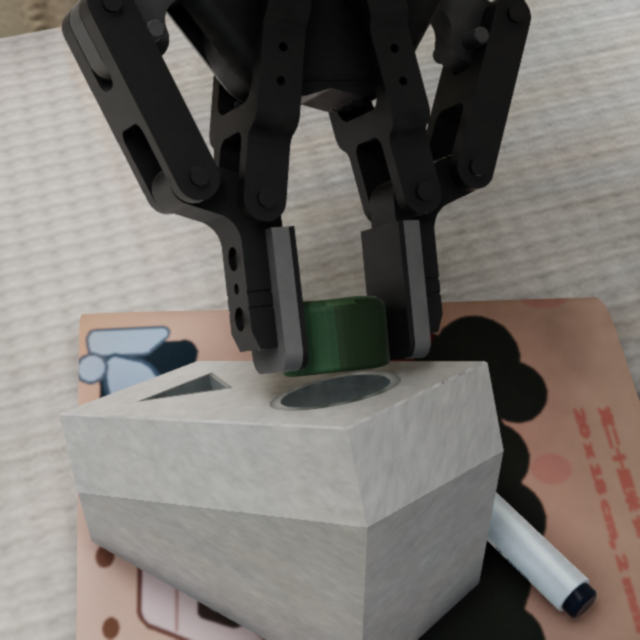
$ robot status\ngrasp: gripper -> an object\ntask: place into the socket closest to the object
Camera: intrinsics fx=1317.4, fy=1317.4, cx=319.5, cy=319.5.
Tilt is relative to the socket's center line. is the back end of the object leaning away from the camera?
yes
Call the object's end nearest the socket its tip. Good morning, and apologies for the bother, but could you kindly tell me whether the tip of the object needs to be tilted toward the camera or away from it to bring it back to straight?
Away
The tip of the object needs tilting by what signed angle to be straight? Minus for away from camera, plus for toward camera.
-11°
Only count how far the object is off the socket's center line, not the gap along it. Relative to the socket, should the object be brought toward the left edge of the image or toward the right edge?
It should be brought toward the left edge.
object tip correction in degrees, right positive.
5
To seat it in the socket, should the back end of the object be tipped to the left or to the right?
left
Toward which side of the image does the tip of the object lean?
Left
